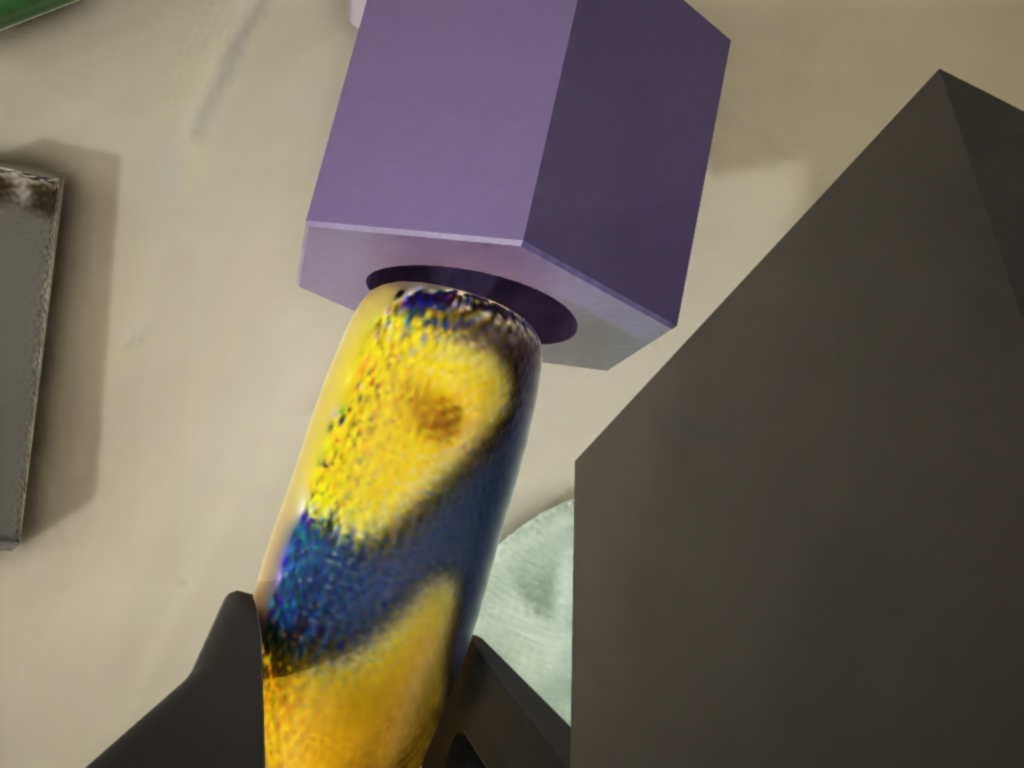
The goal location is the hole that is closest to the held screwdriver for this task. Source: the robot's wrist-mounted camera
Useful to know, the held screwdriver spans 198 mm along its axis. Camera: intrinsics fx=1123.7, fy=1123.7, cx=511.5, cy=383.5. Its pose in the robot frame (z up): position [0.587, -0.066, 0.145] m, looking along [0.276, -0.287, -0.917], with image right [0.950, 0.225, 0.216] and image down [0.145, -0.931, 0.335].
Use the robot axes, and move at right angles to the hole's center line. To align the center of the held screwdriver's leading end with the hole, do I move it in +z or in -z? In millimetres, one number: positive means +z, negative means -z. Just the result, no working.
-6.1

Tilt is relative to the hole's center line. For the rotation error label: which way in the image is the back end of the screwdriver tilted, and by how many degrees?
Left, 4°

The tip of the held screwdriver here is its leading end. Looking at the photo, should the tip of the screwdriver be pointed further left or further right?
It should be pointed further left.

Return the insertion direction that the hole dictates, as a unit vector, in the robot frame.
[0.13, 0.87, -0.48]

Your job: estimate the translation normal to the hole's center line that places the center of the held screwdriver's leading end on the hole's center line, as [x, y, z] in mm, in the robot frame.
[3.2, -3.9, -6.1]

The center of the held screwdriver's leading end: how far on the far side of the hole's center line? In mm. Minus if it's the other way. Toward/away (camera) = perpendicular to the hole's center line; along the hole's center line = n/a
-7.7

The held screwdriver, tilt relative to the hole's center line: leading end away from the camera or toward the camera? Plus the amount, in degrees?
8° toward

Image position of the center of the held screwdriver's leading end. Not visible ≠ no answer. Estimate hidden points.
[464, 297]

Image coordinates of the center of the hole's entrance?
[474, 306]

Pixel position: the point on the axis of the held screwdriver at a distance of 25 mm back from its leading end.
[413, 464]

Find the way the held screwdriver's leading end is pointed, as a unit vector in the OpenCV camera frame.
[0.28, -0.95, 0.10]

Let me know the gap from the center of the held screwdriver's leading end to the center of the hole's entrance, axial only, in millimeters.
1.4

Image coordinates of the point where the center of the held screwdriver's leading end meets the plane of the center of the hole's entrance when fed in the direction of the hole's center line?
[466, 288]
